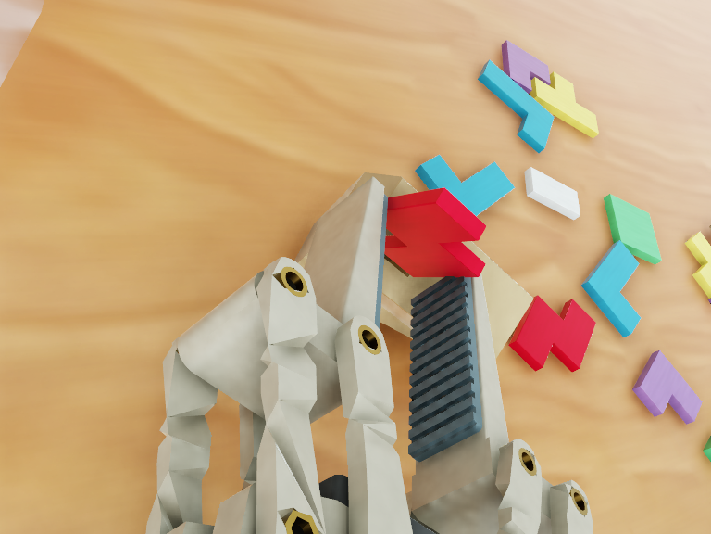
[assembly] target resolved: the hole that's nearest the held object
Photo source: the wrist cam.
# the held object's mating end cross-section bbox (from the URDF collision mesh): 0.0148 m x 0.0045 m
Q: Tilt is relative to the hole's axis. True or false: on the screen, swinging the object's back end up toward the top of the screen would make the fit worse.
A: True
